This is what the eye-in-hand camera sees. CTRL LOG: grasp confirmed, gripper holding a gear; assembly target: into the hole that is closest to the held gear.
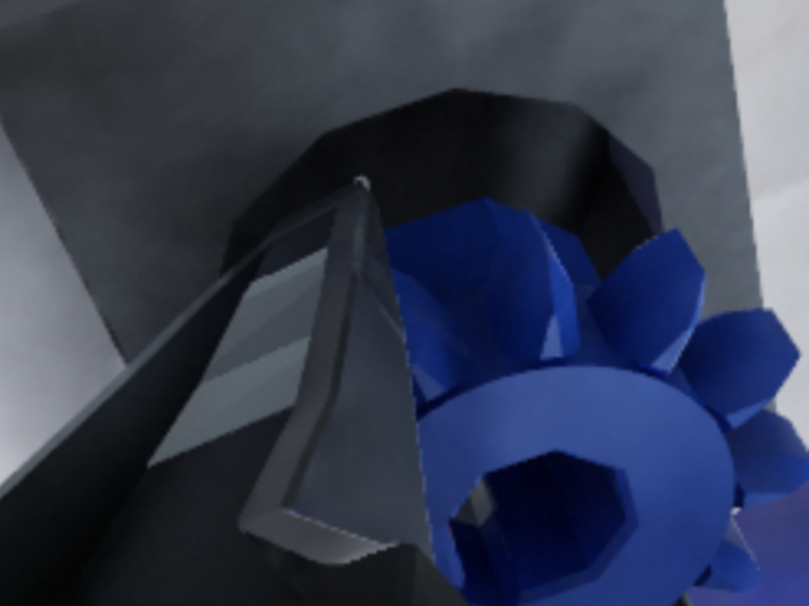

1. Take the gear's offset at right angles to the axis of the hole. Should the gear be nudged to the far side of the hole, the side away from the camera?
No

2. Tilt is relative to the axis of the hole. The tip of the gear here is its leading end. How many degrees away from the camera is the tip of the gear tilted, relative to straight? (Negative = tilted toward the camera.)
5°

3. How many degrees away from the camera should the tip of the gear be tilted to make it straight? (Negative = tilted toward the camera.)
-5°

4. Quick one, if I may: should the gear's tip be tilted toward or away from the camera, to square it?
Toward
